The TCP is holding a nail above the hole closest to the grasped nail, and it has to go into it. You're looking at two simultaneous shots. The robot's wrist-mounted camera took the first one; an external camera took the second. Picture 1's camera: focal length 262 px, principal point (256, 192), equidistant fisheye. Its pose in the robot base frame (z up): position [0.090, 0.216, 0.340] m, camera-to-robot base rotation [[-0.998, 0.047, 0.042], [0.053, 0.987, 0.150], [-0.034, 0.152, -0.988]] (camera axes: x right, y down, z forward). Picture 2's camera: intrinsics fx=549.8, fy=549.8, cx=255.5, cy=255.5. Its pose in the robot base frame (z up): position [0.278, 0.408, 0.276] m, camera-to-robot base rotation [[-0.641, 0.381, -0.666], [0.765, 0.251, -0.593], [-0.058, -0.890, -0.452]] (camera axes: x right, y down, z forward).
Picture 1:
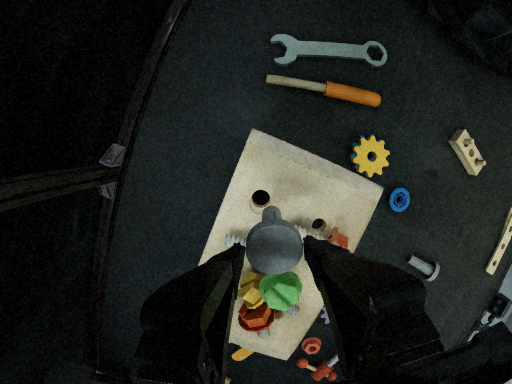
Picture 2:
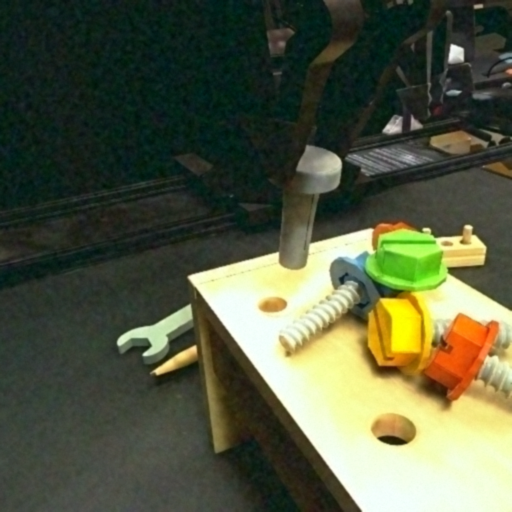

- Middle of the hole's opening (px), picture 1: (260, 198)
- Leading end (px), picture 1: (271, 214)
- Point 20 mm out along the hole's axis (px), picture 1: (260, 203)
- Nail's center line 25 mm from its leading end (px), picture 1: (272, 228)
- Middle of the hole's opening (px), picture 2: (272, 304)
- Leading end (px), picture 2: (292, 262)
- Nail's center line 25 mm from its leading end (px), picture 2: (298, 217)
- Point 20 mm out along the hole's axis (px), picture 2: (270, 269)
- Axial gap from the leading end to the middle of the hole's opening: 23 mm
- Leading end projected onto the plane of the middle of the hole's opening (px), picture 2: (293, 302)
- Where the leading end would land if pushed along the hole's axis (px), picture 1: (270, 207)
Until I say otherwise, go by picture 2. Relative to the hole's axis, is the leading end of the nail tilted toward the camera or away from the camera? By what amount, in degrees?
6 degrees away
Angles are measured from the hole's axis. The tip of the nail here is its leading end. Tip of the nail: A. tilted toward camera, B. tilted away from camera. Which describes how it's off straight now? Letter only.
B
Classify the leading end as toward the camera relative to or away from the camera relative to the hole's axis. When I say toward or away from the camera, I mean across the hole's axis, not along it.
Away
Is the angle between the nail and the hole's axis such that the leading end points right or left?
Left
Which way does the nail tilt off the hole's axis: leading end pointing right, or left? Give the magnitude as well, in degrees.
7 degrees left
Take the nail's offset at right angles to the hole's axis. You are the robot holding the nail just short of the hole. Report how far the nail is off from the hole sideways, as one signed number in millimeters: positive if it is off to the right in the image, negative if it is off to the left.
+11 mm
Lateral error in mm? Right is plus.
11 mm
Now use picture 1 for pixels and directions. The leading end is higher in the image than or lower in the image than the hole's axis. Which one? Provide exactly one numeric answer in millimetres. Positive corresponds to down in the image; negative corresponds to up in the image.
7
